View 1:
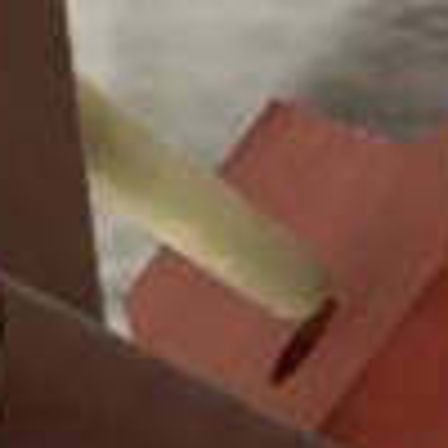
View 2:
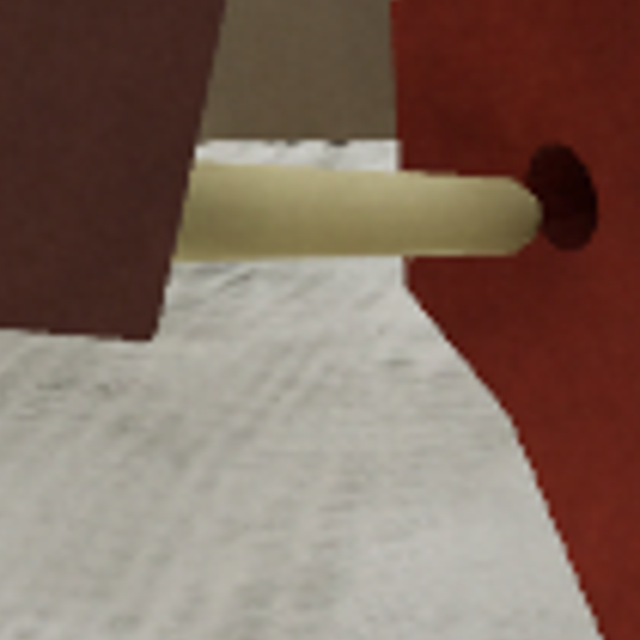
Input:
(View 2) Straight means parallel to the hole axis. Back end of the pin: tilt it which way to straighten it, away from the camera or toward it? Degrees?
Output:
Toward the camera, 2°

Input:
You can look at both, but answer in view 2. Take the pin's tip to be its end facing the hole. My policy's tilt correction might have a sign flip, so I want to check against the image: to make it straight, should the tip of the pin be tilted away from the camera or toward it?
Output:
The tip should be tilted away from the camera.

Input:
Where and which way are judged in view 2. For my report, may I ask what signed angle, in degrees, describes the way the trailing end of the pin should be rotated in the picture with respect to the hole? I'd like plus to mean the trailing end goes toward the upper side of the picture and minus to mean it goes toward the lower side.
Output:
-13°

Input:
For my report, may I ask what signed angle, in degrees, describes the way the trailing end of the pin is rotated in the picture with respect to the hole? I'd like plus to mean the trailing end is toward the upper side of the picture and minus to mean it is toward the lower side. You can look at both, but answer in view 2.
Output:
+13°

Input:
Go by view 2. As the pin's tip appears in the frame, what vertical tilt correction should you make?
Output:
Tip tilted up

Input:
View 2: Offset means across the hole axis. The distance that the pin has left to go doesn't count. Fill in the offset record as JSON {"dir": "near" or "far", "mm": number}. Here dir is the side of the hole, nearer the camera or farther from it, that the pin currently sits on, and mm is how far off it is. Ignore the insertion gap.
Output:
{"dir": "far", "mm": 1.9}

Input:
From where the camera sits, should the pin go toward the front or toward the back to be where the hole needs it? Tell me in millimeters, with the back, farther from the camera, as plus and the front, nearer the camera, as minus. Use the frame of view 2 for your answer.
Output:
-1.9 mm
